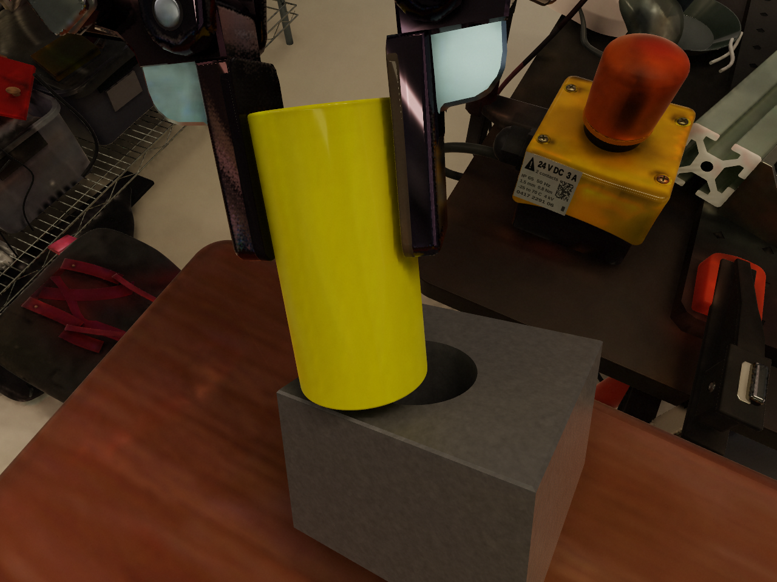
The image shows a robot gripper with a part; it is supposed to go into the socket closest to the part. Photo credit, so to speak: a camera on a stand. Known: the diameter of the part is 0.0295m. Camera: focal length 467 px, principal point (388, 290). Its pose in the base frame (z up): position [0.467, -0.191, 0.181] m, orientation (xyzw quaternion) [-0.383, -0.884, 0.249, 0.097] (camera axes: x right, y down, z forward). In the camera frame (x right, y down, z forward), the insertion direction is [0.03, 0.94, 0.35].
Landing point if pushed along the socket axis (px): (365, 387)

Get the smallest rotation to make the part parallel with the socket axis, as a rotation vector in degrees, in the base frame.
[-3, -3, -3]

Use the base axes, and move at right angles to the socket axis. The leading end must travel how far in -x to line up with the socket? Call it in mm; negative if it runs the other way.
+12.8
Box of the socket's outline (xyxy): [350, 339, 477, 405]
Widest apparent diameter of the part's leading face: 127 px
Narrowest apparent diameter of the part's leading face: 65 px
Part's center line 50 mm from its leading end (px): (332, 151)

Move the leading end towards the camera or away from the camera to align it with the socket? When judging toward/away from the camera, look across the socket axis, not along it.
Away

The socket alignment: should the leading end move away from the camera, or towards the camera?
Away
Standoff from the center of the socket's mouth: 3.6 mm

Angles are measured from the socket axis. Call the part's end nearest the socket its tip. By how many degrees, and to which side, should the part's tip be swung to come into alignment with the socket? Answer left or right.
5 degrees, left

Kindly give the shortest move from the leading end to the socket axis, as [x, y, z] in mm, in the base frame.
[-12.8, 4.0, -5.0]

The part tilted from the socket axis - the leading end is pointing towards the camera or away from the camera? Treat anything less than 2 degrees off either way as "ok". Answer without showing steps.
ok
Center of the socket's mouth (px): (413, 368)

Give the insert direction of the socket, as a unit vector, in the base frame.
[0.44, 0.44, -0.78]
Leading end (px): (364, 373)

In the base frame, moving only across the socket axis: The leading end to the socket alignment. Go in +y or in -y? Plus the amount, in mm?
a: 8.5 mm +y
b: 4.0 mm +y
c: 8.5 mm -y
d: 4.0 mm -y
b
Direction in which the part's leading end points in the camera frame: [0.11, 0.93, 0.35]
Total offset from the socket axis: 14.3 mm
